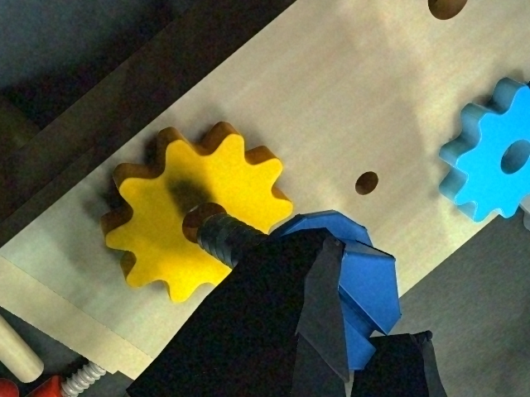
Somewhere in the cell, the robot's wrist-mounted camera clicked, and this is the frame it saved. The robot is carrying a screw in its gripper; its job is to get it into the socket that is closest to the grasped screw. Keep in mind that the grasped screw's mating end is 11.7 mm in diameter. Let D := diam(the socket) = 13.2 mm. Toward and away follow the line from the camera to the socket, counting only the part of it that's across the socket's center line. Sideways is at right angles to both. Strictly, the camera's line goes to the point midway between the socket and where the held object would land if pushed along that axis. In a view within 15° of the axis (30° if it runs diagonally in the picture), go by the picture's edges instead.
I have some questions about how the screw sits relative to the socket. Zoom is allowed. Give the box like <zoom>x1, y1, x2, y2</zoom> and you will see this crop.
<zoom>110, 190, 260, 340</zoom>
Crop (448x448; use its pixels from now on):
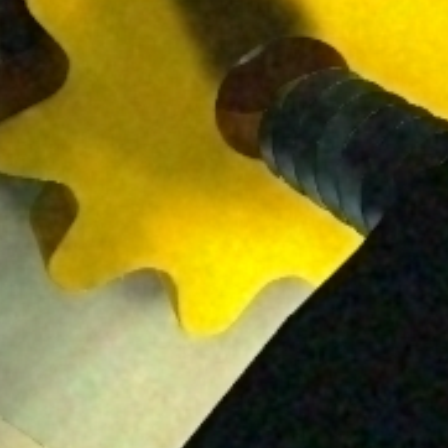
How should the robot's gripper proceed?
Swing the screw's back end 13.8 degrees left and 8.9 degrees to the far side, pivoting on its leading end. Then push it straight in.
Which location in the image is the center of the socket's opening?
(285, 100)
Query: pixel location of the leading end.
(309, 128)
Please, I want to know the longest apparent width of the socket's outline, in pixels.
144 px
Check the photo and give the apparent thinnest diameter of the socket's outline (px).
114 px
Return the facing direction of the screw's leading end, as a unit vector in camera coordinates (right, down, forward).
[-0.53, -0.22, 0.82]
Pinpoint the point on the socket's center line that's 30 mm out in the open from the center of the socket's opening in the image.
(405, 293)
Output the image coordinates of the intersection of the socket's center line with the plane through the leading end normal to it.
(303, 129)
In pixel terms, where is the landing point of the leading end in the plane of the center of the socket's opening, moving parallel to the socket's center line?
(291, 99)
